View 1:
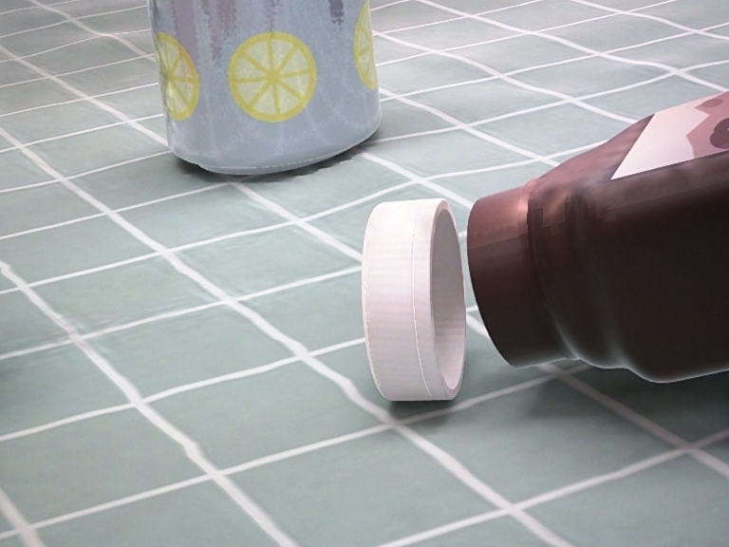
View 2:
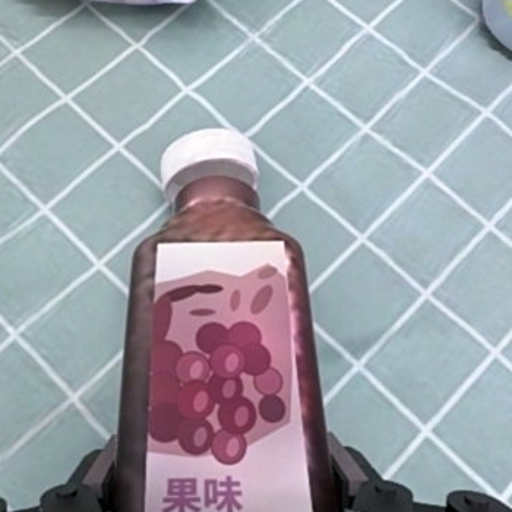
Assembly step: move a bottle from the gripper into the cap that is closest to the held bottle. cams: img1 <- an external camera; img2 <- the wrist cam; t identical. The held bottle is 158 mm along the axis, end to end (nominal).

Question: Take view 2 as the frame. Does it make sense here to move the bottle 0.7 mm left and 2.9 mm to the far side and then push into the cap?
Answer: No. Tilt the bottle's rear end 6.5° right and 14.7° to the far side, pivoting on its leading end. Then make that move, and slide it straight in.
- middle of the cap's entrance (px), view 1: (448, 298)
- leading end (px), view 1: (504, 282)
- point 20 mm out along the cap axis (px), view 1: (546, 295)
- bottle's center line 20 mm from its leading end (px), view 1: (596, 260)
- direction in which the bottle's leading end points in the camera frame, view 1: [-0.88, 0.22, 0.42]
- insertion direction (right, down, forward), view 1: [-0.97, 0.04, 0.22]
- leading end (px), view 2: (217, 209)
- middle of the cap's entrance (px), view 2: (211, 188)
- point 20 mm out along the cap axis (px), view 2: (219, 231)
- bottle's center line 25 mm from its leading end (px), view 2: (218, 258)
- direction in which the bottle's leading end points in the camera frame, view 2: [-0.02, -0.89, 0.46]
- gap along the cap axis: 11.6 mm
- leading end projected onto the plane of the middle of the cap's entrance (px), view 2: (212, 184)
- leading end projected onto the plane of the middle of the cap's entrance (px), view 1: (447, 284)

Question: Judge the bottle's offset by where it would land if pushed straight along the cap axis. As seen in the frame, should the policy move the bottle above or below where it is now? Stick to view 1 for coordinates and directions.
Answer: Below

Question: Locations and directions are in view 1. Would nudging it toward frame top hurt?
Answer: Yes
